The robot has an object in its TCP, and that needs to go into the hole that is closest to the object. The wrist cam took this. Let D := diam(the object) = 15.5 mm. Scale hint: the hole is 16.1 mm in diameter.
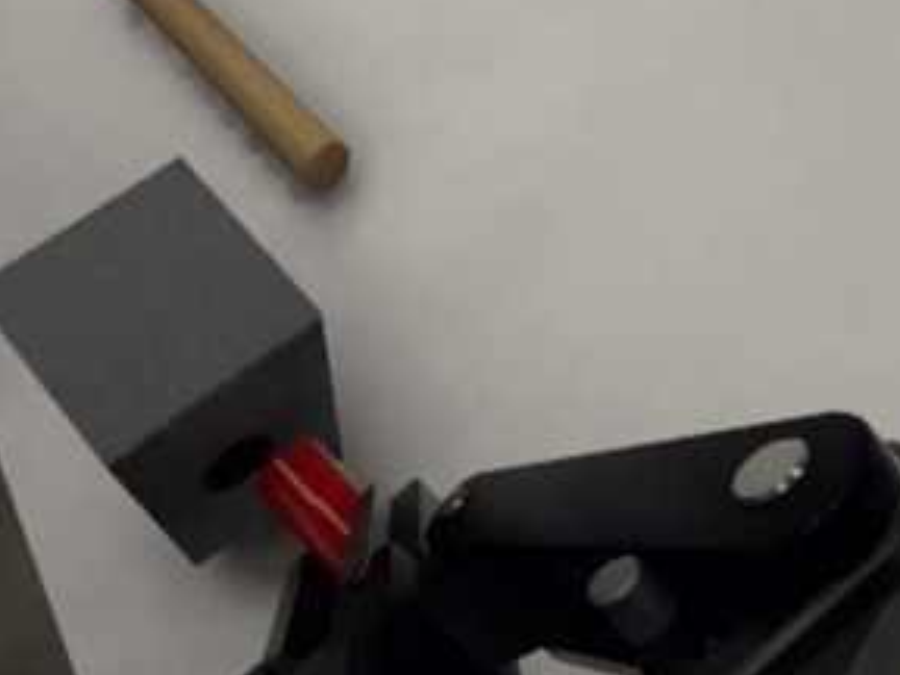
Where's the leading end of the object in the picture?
(287, 465)
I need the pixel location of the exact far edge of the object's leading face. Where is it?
(294, 475)
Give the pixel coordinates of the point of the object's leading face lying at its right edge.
(317, 440)
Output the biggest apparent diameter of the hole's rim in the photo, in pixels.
82 px
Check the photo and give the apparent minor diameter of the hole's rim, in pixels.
35 px
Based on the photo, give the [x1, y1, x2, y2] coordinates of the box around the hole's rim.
[203, 434, 271, 492]
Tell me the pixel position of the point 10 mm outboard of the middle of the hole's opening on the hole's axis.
(268, 501)
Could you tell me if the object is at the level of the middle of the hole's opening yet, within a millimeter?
no
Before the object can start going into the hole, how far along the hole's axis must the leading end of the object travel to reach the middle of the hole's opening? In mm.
5.8 mm
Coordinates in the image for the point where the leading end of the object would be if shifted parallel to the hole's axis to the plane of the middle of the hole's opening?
(269, 444)
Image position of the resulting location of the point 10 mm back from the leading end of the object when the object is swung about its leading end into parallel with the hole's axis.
(318, 502)
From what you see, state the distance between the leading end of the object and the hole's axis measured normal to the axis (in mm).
7.6 mm
